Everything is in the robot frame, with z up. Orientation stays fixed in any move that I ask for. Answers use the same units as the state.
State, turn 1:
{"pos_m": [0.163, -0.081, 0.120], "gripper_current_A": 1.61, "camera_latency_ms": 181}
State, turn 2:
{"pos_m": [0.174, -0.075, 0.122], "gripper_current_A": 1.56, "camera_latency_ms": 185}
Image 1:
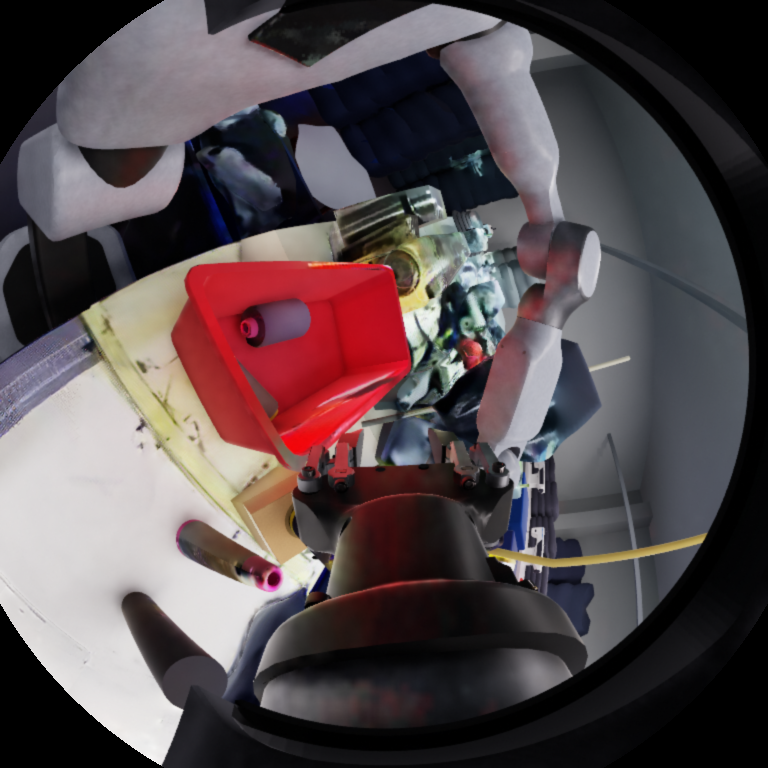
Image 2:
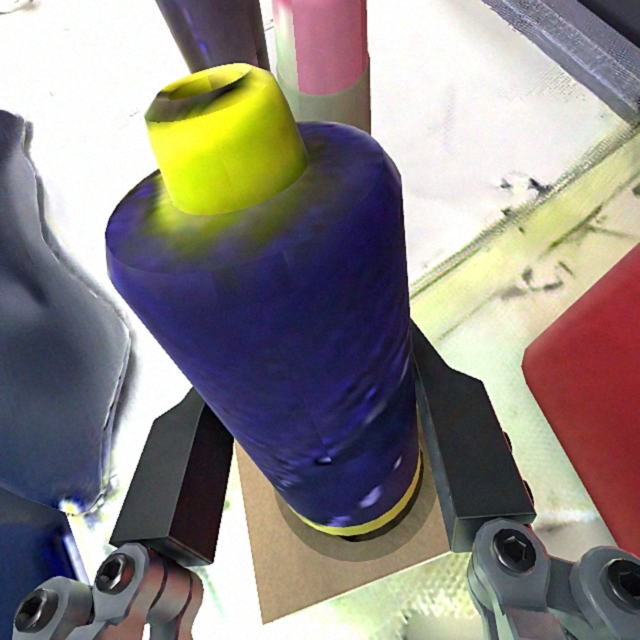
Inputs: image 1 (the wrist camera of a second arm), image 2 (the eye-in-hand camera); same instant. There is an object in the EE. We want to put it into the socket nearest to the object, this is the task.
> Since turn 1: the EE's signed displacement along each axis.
[0.011, 0.006, 0.002]
